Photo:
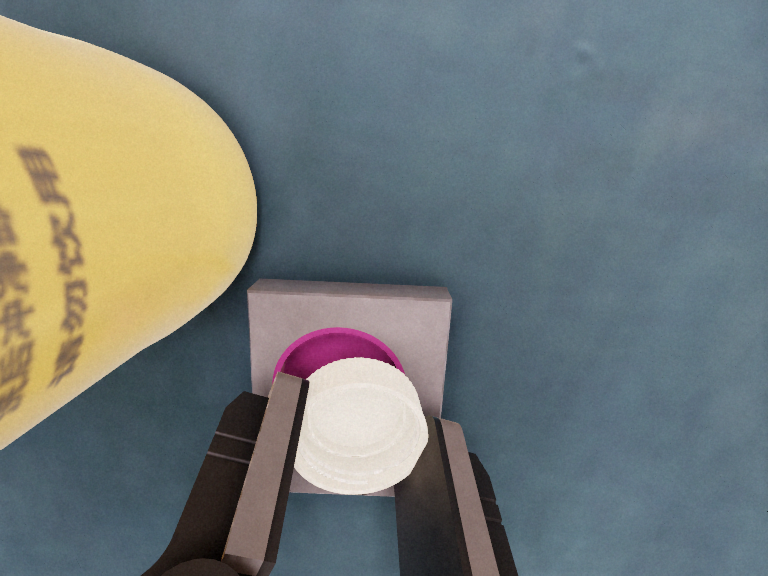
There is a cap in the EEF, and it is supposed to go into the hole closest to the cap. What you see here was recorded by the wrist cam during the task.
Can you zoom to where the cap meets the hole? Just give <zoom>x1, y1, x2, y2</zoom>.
<zoom>210, 170, 530, 490</zoom>
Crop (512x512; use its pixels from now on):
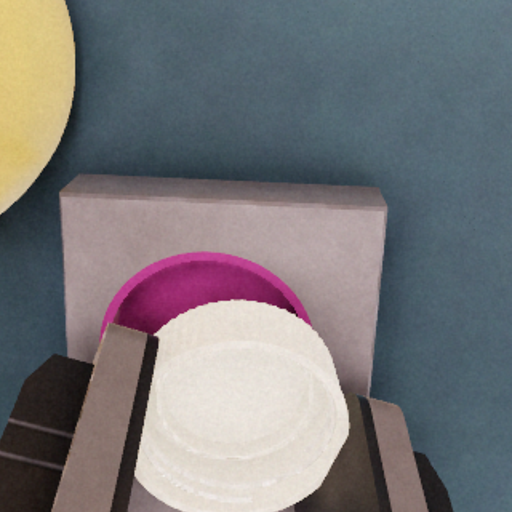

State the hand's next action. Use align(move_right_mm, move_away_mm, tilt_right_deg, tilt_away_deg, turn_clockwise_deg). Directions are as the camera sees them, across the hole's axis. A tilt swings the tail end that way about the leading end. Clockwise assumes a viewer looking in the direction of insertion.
align(-4.8, 0.2, -6, -5, 0)
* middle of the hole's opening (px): (207, 352)
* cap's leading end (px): (234, 382)
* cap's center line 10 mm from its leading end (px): (236, 431)
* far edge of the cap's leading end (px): (220, 458)
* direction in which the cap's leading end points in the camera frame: [-0.08, -0.39, 0.92]
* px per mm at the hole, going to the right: 6.4
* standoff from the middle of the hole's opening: 7.3 mm
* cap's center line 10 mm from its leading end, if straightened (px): (229, 425)
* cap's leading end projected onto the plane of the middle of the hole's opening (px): (238, 355)
